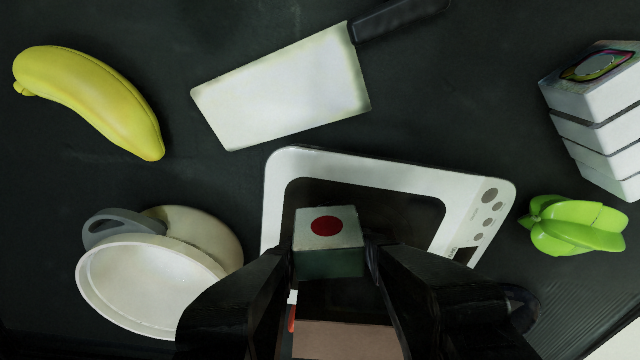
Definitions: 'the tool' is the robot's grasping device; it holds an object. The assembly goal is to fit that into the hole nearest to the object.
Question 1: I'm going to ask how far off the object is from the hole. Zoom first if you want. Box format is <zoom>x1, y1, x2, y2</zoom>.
<zoom>180, 120, 420, 360</zoom>
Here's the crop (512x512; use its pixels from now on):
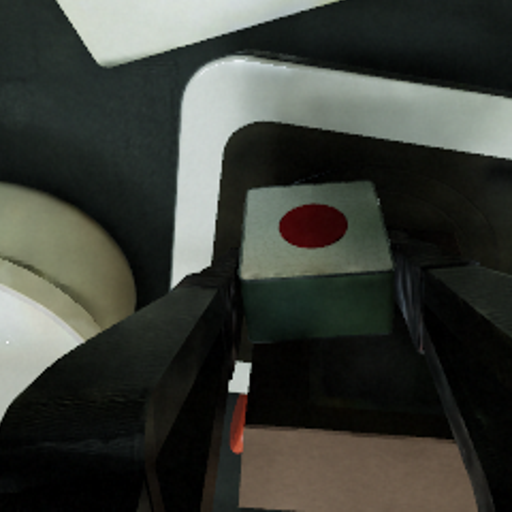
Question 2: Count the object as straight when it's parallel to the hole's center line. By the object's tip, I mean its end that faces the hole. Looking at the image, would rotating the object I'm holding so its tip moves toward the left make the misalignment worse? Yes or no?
No
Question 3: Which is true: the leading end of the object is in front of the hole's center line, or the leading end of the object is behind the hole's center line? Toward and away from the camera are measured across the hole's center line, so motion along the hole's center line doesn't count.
Behind
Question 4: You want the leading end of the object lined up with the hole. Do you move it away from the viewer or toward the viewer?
Toward
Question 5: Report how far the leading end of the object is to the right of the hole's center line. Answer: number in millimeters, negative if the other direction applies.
-22.0
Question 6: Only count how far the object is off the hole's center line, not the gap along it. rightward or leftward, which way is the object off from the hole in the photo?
leftward
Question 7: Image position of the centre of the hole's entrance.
(389, 335)
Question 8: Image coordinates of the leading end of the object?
(316, 285)
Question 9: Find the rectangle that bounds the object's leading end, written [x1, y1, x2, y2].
[247, 236, 395, 345]
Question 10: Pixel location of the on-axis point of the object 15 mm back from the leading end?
(314, 244)
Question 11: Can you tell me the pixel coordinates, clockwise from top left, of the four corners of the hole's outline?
(318, 277), (444, 287), (478, 408), (319, 396)
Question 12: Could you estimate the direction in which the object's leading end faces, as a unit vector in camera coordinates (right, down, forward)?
[0.06, 0.87, 0.48]
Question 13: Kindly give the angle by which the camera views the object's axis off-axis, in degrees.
45°
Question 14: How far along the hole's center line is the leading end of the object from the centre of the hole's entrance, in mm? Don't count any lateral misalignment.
4.3 mm
